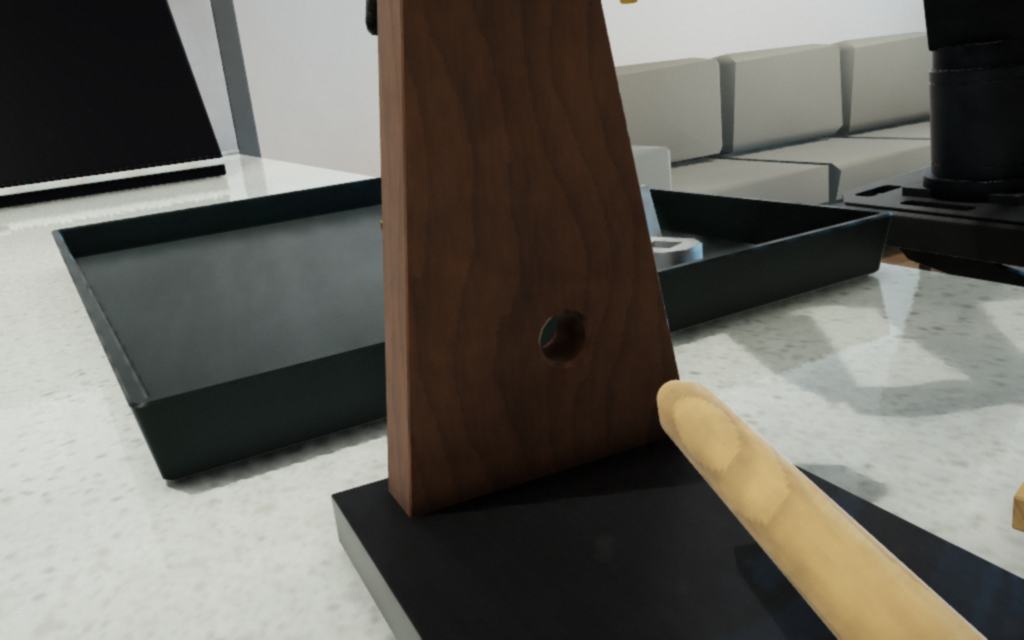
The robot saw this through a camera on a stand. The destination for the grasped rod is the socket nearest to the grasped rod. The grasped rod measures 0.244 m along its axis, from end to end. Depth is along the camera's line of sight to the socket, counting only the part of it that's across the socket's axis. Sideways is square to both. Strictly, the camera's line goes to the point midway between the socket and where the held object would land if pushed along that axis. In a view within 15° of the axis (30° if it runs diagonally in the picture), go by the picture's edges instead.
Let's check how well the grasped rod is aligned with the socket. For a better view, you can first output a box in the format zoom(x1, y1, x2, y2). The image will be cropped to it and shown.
zoom(450, 140, 930, 620)
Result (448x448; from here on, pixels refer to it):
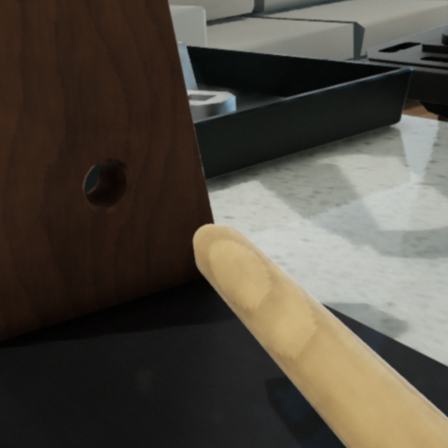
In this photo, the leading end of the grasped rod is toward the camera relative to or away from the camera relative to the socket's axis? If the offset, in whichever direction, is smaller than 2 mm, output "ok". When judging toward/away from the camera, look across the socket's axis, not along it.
ok
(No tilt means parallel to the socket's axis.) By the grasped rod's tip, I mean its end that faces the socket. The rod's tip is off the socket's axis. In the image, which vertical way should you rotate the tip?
Down
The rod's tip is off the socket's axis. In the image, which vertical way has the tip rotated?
Up
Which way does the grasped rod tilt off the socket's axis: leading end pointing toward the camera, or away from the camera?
Away
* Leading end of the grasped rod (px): (209, 240)
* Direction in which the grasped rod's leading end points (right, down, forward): [-0.13, -0.24, 0.96]
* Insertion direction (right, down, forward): [-0.43, -0.21, 0.88]
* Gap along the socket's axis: 32.5 mm
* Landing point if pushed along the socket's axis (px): (103, 188)
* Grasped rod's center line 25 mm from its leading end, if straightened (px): (333, 300)
